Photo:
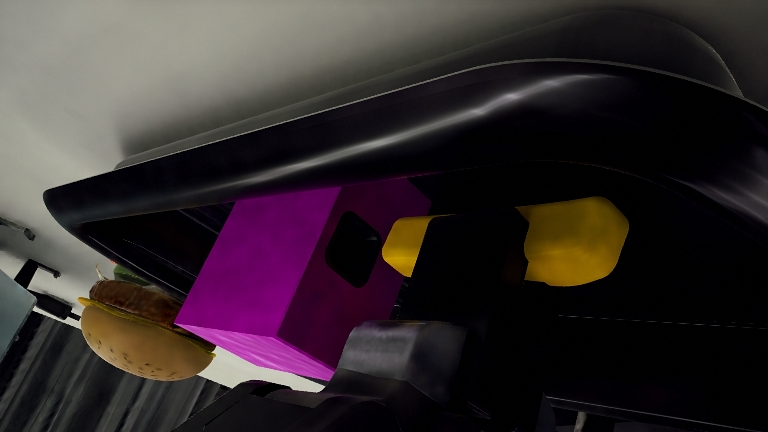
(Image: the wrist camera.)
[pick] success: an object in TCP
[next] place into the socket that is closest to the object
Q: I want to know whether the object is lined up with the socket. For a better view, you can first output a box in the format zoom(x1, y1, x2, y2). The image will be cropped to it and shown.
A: zoom(250, 60, 550, 360)
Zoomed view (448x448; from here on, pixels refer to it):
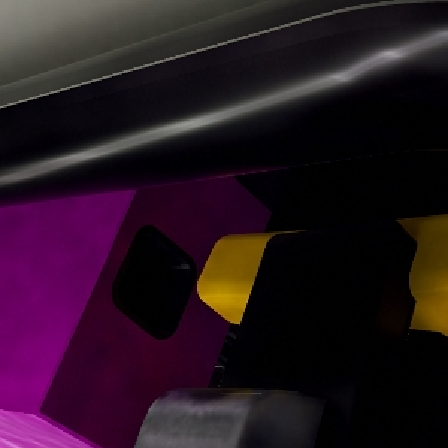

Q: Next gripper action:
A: Move the object 4.2 mm nearer to the camera. Then guide it straight in.

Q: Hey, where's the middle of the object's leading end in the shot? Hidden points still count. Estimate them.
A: [218, 281]

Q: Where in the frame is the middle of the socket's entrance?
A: [156, 282]

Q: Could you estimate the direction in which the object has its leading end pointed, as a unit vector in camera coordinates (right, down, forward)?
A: [-0.70, 0.06, 0.71]

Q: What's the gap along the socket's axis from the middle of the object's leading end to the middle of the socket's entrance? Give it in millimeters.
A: 9.8 mm

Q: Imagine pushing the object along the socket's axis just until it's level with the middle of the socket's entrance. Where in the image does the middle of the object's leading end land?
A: [175, 282]

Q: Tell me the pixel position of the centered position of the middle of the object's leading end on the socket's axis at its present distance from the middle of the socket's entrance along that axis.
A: [198, 281]
